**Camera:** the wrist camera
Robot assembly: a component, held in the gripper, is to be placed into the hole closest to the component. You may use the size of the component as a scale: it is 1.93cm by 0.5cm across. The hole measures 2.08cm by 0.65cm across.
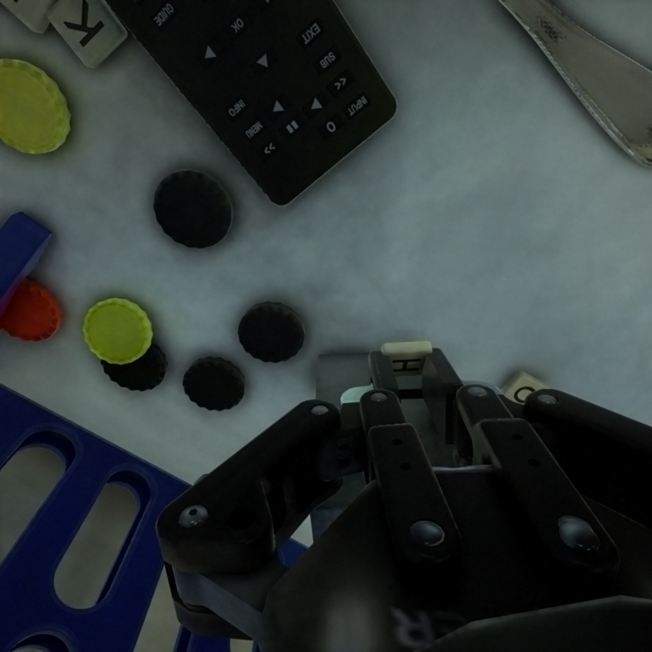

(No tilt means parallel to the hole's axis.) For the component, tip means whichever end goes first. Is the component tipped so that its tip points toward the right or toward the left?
Its tip points toward the left.

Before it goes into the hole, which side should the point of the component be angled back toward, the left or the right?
It should be angled back toward the right.

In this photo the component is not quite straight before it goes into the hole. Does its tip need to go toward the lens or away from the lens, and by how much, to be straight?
Toward the lens, 24°
